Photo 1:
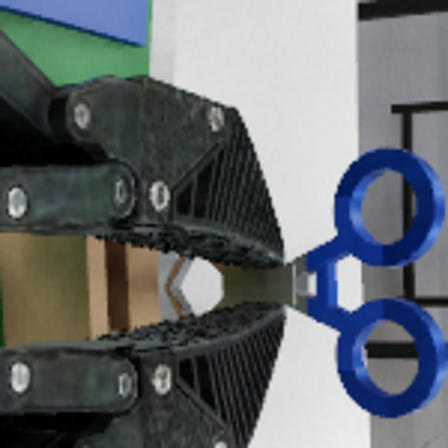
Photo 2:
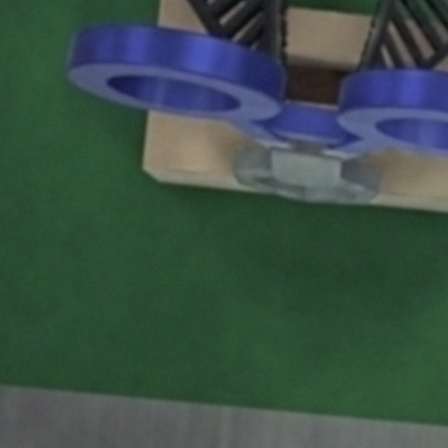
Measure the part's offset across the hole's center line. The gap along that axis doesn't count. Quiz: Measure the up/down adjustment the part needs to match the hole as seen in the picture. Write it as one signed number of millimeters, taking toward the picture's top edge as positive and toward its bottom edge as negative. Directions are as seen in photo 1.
+2.7 mm
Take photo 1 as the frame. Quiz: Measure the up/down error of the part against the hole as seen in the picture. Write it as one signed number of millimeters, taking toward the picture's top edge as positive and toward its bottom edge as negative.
-2.7 mm
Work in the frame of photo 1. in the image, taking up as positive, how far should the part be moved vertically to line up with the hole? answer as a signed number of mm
+2.7 mm
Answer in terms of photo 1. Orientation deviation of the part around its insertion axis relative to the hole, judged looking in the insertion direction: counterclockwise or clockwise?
clockwise
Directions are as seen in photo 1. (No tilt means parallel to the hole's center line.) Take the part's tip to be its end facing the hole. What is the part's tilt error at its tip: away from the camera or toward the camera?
The tip is off by 6° away from the camera.
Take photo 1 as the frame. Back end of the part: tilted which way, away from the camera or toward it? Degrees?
Toward the camera, 6°
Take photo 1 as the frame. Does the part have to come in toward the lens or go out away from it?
in
